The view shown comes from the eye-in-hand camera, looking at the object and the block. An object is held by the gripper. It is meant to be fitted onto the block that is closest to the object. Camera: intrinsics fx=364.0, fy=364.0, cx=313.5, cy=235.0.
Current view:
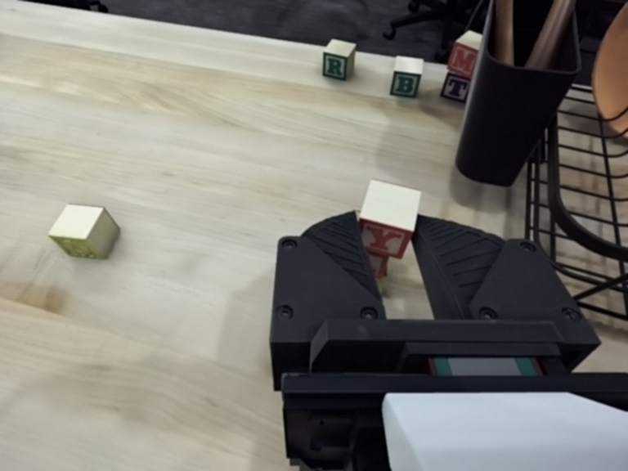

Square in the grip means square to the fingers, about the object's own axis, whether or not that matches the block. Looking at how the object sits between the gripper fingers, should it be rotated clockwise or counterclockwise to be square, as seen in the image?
Counterclockwise

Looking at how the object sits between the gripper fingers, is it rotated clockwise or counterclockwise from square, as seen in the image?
Clockwise

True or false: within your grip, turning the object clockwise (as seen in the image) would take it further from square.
True

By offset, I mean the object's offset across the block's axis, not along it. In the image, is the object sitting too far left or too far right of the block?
Right

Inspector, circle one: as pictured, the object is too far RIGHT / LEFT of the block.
Right

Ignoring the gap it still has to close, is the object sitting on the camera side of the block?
Yes

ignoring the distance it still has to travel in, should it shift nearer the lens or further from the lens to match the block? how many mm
further from the lens, 2.0 mm
